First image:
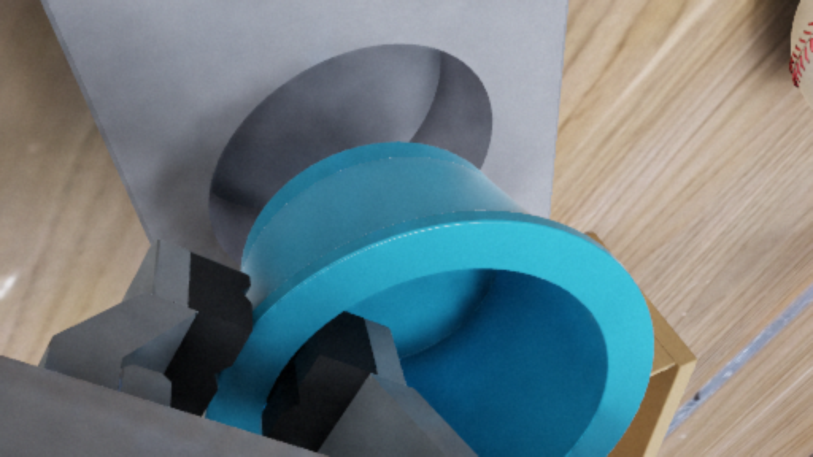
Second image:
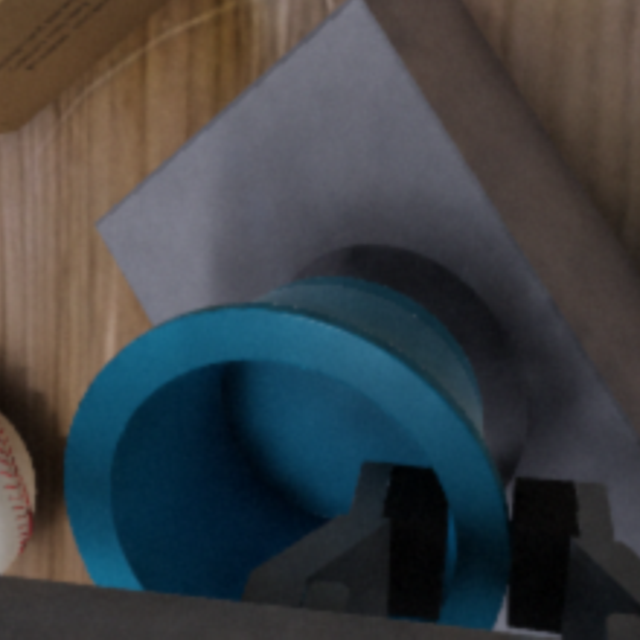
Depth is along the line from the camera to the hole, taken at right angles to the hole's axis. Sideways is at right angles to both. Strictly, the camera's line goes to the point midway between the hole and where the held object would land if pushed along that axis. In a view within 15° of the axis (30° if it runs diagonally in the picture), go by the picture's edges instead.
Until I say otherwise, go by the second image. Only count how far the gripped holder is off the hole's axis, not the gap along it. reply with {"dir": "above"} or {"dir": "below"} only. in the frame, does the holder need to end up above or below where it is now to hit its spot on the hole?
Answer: {"dir": "below"}
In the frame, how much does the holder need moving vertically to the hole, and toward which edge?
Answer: 2 mm, toward the bottom edge
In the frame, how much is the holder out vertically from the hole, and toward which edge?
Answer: 2 mm, toward the top edge
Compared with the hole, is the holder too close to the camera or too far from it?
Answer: Too close
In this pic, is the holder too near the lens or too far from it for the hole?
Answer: Too near
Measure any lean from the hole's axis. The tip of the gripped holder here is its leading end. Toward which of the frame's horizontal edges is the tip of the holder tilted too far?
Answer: Toward the top edge
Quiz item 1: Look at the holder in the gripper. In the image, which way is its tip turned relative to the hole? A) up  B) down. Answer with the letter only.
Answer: A
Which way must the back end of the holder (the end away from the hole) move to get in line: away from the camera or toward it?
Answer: Away from the camera
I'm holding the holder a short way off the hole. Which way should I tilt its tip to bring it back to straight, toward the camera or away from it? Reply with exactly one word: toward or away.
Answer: toward
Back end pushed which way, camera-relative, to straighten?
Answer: Away from the camera.
